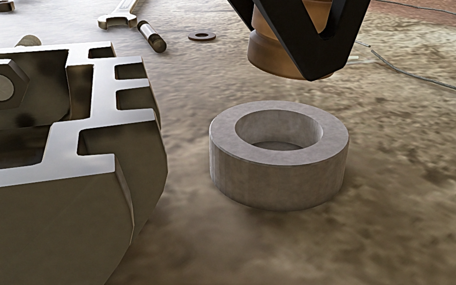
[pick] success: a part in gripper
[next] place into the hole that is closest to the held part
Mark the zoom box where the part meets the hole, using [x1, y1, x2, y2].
[190, 0, 410, 220]
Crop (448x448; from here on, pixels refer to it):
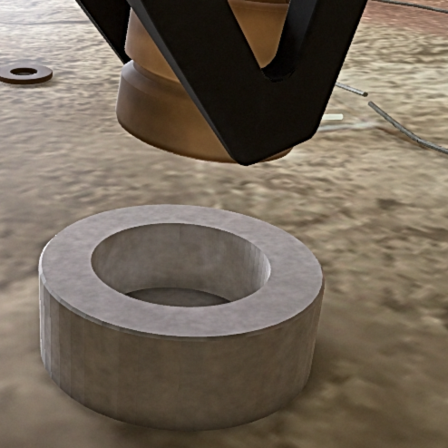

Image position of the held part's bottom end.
(203, 131)

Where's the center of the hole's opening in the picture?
(179, 261)

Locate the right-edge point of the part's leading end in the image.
(293, 146)

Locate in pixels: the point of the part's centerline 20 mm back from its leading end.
(226, 21)

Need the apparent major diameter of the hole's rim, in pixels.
180 px

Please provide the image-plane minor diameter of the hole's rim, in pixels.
83 px

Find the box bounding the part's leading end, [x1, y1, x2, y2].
[115, 101, 293, 167]

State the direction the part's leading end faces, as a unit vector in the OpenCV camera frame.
[-0.13, 0.86, 0.50]

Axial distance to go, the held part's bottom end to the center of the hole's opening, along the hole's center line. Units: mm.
24.9 mm

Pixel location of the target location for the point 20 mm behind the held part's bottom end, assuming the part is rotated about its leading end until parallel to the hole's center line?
(212, 20)

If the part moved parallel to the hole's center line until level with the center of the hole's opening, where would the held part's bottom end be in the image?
(194, 251)

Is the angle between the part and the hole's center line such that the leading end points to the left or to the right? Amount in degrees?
left, 7 degrees

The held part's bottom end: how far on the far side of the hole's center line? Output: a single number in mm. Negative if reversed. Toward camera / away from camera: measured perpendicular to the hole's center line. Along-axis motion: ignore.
4.6

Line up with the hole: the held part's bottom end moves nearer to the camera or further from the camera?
nearer

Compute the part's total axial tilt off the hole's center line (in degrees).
7 degrees
